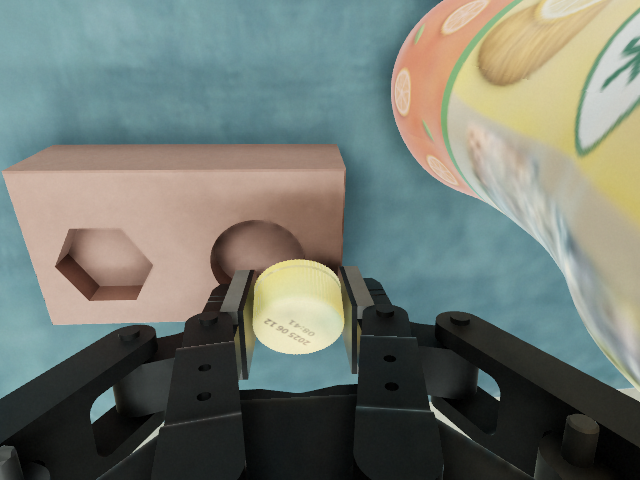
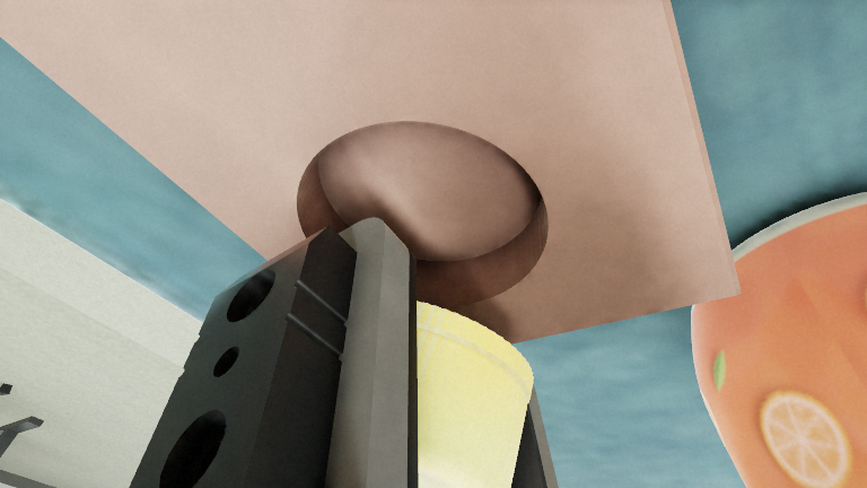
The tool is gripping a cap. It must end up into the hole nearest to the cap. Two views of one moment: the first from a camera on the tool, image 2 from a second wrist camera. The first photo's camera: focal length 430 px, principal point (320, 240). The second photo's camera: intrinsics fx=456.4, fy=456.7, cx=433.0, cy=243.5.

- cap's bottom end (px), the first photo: (297, 291)
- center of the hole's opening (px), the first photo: (258, 263)
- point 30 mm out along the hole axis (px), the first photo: (251, 312)
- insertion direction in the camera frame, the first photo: [-0.06, -0.45, 0.89]
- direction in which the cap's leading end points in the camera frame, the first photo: [-0.06, -0.64, 0.77]
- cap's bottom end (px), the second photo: (429, 353)
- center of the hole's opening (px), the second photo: (420, 231)
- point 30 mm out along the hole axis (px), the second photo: (377, 456)
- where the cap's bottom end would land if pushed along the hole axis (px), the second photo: (436, 301)
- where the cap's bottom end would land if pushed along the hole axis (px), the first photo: (297, 276)
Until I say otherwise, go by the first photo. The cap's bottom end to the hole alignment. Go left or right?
left
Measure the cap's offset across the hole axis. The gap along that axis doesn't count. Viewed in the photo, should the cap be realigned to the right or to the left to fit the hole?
Left
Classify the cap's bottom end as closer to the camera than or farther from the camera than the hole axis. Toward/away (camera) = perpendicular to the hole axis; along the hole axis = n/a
farther
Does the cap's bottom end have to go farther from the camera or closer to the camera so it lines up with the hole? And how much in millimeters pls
5.0 mm closer
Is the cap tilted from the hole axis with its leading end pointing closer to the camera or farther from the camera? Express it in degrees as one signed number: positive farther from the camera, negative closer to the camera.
-13
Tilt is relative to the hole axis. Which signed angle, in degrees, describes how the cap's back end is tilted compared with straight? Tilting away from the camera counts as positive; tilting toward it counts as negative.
+13°
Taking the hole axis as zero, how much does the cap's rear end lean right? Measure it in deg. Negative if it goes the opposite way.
+1
